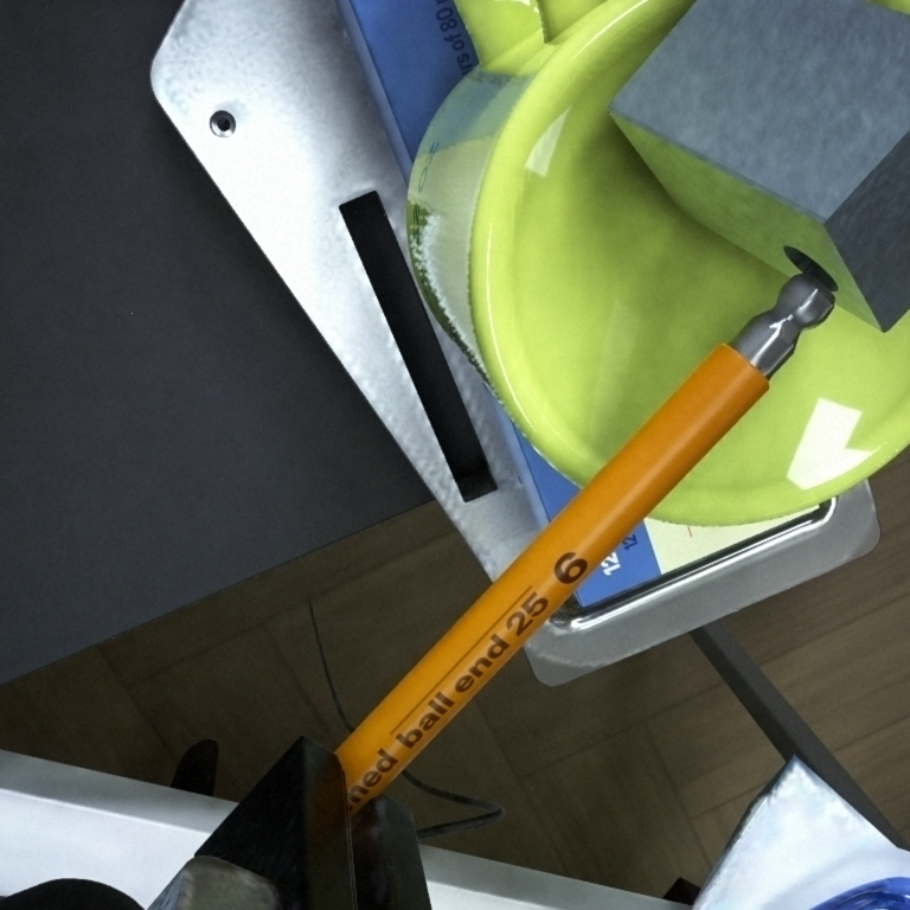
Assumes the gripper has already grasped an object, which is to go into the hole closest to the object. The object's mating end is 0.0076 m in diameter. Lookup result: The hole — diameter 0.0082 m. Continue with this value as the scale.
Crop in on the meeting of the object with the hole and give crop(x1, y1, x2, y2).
crop(610, 170, 910, 470)
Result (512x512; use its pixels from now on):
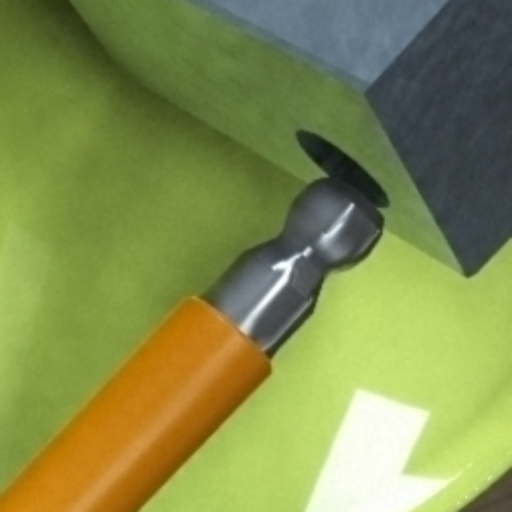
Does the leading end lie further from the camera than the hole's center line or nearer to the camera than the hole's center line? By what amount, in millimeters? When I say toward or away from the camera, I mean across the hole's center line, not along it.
nearer, 7 mm
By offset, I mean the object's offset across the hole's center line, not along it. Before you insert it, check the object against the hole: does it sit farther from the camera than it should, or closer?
Closer
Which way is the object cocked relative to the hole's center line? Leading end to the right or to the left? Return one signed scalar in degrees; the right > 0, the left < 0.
1
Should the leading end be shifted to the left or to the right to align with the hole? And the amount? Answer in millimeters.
left, 2 mm
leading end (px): (357, 199)
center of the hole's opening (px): (342, 169)
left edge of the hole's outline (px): (296, 131)
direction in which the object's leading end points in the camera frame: [0.67, -0.73, -0.15]
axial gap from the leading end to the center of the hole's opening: 2 mm
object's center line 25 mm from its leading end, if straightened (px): (95, 481)
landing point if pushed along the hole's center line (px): (384, 170)
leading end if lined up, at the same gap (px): (317, 196)
